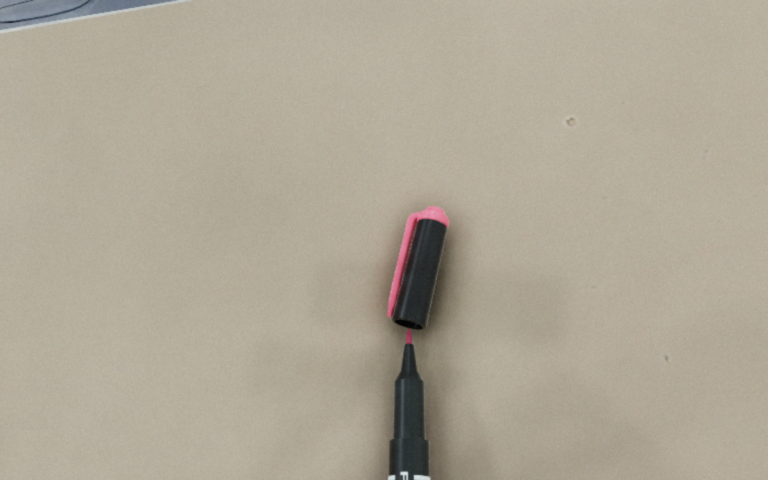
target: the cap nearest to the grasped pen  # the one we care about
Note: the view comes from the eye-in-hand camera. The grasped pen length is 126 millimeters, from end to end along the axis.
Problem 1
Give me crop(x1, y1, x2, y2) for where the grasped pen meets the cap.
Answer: crop(330, 290, 480, 440)
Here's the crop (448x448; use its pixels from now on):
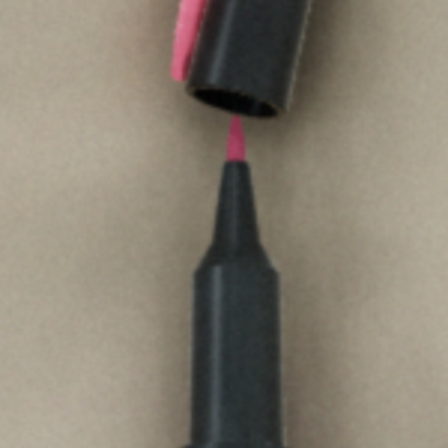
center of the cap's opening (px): (235, 102)
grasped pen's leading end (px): (236, 115)
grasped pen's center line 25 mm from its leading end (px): (236, 379)
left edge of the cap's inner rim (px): (192, 92)
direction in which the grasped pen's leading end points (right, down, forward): [0.03, -0.85, 0.52]
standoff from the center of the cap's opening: 1.7 mm
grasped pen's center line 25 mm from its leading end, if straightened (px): (174, 376)
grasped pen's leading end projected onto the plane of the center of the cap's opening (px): (240, 99)

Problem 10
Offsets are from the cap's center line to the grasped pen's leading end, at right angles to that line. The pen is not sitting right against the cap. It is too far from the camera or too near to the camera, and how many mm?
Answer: Too near to the camera, by 2.1 mm.

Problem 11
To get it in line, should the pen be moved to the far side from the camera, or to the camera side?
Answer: To the far side from the camera, 2.1 mm.

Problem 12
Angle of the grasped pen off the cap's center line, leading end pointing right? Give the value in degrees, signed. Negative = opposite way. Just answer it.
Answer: -13

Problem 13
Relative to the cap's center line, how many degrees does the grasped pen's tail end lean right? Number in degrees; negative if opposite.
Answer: +13

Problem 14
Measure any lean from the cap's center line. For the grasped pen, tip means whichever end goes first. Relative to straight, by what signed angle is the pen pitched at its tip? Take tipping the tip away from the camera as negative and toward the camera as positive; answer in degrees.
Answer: -10°

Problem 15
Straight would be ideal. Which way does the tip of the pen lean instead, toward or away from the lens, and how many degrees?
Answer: Away from the lens, 10°
